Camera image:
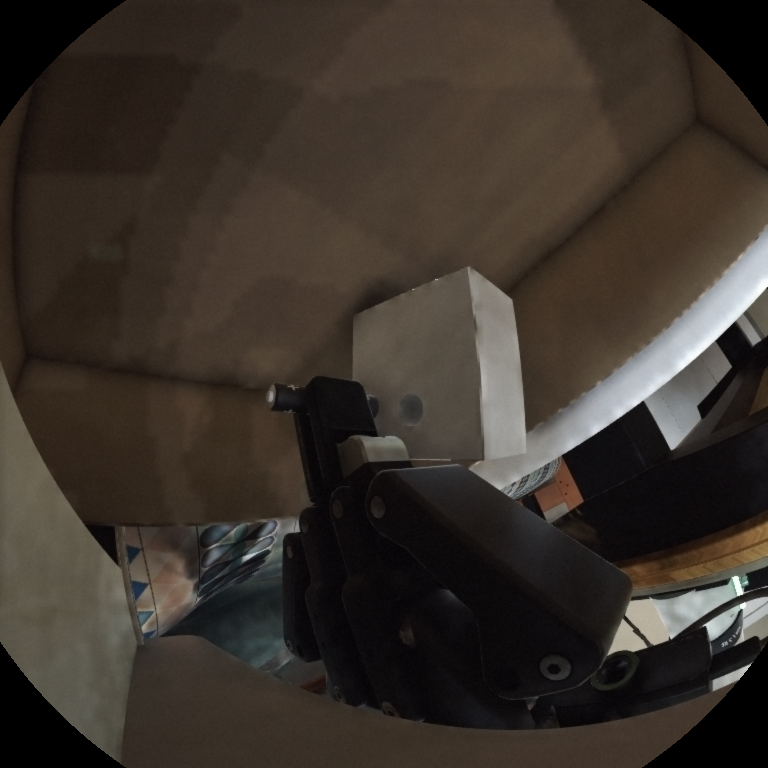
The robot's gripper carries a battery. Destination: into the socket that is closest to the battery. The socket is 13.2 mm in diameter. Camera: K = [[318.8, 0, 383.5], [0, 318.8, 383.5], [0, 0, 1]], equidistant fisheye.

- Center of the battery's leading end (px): (372, 407)
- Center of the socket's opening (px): (410, 409)
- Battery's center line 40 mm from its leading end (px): (277, 397)
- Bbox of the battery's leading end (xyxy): [365, 395, 380, 420]
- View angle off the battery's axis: 53 degrees
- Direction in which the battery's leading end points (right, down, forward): [0.77, 0.13, 0.62]
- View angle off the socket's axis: 41 degrees
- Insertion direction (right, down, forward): [0.72, 0.12, 0.68]
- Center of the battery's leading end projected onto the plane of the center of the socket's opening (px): (393, 409)

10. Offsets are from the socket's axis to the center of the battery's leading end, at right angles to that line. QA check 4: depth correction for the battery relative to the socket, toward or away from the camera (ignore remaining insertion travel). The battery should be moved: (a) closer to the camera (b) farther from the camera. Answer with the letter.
a

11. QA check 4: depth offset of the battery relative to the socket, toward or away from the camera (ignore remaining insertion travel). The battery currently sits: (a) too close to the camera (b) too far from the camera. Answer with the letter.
b

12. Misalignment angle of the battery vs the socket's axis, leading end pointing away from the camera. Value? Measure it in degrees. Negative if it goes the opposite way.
-5

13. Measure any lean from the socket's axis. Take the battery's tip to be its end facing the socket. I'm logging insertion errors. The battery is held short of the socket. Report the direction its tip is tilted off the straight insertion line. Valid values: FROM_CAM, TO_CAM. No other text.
TO_CAM
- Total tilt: 5 degrees
